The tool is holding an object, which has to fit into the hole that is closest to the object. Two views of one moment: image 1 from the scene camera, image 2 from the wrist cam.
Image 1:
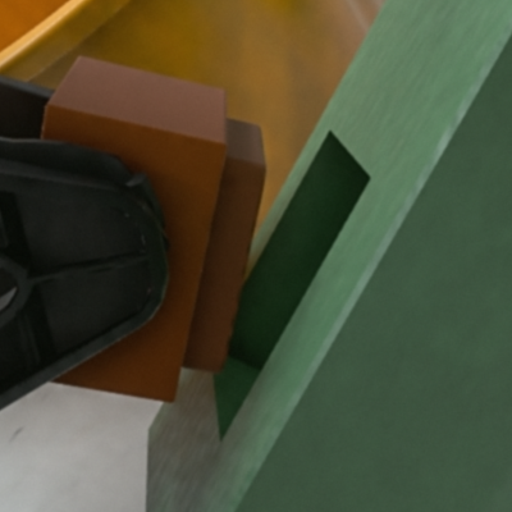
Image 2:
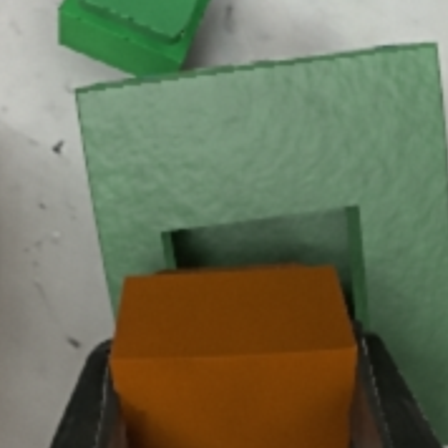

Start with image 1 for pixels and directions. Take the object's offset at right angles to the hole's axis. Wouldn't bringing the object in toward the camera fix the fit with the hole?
Yes

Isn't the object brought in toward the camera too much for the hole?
No

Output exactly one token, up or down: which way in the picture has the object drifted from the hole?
up

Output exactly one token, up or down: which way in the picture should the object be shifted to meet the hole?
down

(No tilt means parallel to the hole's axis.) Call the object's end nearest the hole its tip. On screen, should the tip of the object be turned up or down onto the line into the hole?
down

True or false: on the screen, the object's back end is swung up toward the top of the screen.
False

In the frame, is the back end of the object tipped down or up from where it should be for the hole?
down

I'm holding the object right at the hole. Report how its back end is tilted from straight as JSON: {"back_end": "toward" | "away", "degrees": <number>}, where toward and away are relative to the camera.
{"back_end": "away", "degrees": 5}

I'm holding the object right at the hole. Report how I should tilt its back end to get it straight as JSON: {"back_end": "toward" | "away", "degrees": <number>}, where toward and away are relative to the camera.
{"back_end": "toward", "degrees": 5}
